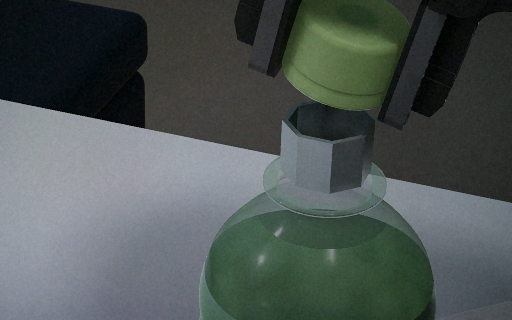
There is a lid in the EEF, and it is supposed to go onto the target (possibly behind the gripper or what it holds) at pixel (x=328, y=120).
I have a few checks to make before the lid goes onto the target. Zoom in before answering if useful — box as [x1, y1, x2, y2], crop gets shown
[200, 0, 420, 220]
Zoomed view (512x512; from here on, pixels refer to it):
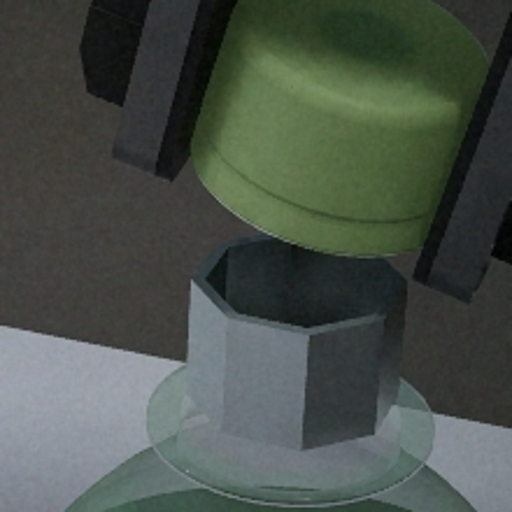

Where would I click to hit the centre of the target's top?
(299, 280)

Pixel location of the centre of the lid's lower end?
(320, 175)

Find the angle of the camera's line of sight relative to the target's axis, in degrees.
61 deg

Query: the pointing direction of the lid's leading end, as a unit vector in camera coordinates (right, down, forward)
[-0.23, 0.77, 0.59]

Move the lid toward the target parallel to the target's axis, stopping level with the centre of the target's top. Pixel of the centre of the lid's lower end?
(313, 283)

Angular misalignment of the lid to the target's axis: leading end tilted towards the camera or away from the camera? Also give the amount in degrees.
Away, 5 deg

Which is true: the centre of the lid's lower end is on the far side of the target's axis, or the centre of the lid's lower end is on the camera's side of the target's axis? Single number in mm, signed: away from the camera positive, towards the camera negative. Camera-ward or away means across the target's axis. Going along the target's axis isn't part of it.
-0.6

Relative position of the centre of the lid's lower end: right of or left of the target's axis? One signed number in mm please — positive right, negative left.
1.5

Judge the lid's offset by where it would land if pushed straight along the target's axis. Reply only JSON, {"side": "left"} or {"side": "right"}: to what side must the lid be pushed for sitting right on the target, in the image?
{"side": "left"}

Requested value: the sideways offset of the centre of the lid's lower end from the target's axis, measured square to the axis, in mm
1.6 mm
